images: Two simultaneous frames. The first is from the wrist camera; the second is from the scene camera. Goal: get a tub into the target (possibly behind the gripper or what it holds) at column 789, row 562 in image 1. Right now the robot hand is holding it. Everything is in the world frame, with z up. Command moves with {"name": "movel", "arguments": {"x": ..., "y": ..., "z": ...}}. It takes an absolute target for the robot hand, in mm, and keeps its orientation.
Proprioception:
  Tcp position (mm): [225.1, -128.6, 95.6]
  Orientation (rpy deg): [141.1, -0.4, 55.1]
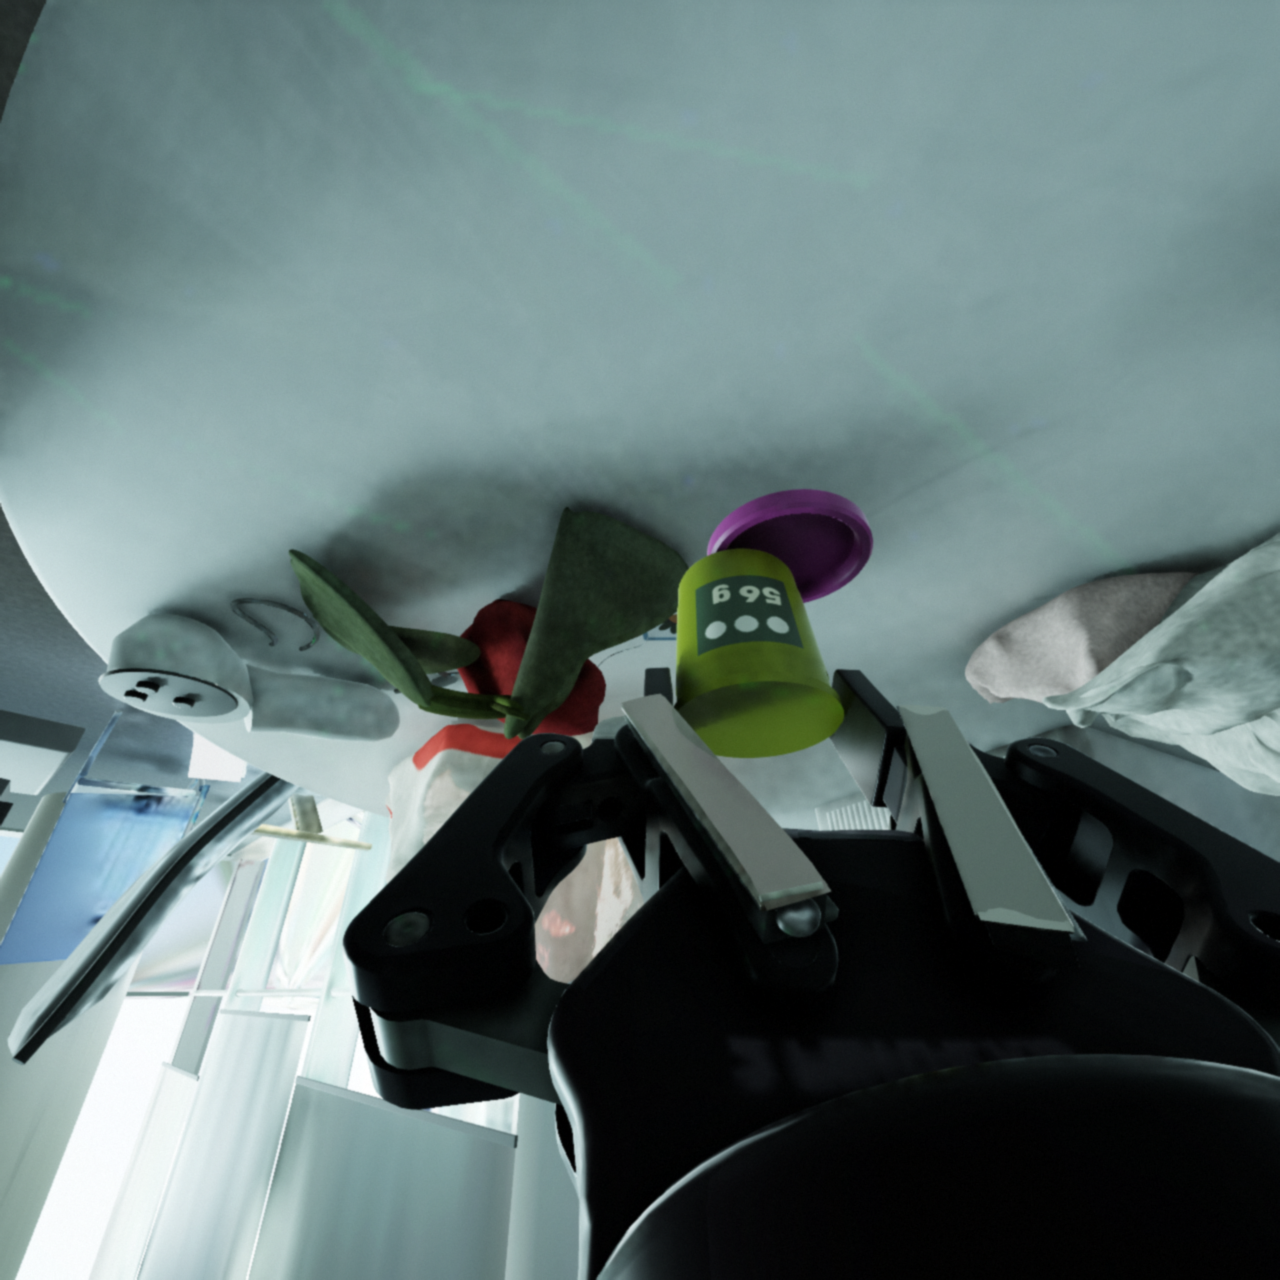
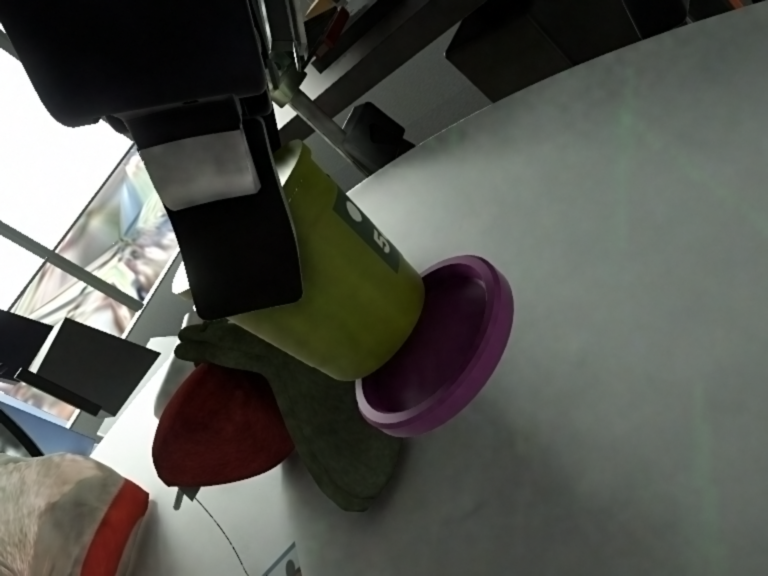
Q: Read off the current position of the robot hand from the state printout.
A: [225.1, -128.6, 95.6]
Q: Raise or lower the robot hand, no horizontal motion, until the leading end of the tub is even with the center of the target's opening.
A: {"name": "movel", "arguments": {"x": 225.1, "y": -128.6, "z": 93.2}}
